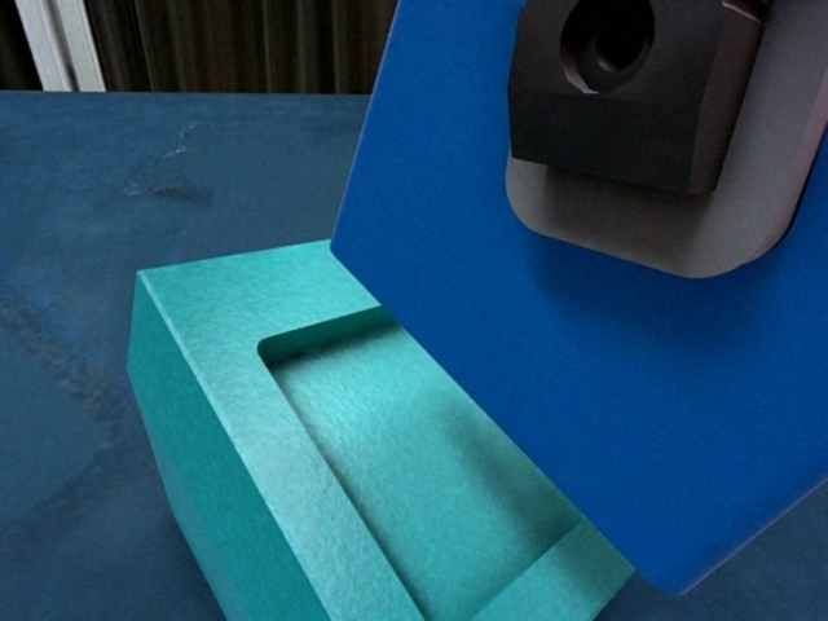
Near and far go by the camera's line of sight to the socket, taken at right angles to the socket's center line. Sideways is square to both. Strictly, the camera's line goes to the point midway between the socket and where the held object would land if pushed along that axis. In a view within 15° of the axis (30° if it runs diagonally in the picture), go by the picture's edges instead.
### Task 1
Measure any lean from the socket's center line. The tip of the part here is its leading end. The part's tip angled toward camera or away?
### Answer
toward
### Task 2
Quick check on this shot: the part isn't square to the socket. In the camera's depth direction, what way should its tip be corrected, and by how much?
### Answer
Away from the camera, 3°
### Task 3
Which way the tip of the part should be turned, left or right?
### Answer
It should be turned to the left.
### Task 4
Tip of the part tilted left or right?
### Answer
Right
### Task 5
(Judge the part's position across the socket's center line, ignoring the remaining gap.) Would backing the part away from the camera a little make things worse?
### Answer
No
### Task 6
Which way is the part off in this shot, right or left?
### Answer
It's off to the right.
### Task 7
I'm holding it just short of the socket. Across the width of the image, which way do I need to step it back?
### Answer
To the left.
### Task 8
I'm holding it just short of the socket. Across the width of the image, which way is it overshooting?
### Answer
To the right.
